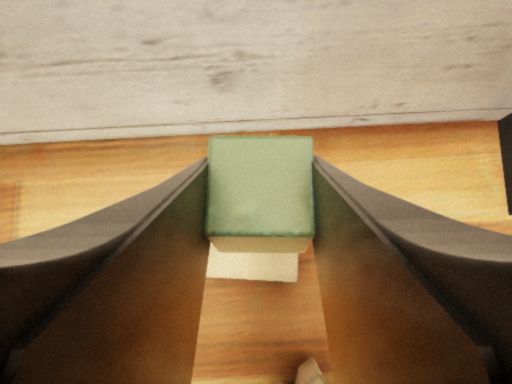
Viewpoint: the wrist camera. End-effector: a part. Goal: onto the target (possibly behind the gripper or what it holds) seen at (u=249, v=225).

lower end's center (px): (262,210)
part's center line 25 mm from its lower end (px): (261,188)
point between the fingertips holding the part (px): (256,166)
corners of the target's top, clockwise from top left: (203,172), (301,176), (298,281), (195,276)
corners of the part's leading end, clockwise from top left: (221,170), (304,170), (306,254), (217,253)
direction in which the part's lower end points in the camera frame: [0.03, 0.29, 0.96]
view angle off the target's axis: 5.6 deg
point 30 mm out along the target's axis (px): (246,218)
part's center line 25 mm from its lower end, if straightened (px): (261,199)
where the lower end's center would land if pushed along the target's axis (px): (262,220)
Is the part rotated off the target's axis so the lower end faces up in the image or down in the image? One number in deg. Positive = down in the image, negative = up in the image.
7.0
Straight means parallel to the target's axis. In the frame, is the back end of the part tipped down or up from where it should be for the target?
up
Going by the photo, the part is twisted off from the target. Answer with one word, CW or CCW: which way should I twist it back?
CW
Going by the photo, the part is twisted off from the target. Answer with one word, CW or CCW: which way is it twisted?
CCW
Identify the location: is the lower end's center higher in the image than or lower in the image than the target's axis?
higher
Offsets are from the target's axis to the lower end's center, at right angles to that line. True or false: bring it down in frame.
True
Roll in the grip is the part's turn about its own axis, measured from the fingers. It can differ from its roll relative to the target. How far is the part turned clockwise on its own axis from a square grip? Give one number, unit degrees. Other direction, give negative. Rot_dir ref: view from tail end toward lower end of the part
1.4
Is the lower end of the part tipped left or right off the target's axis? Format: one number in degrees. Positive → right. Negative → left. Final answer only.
0.5
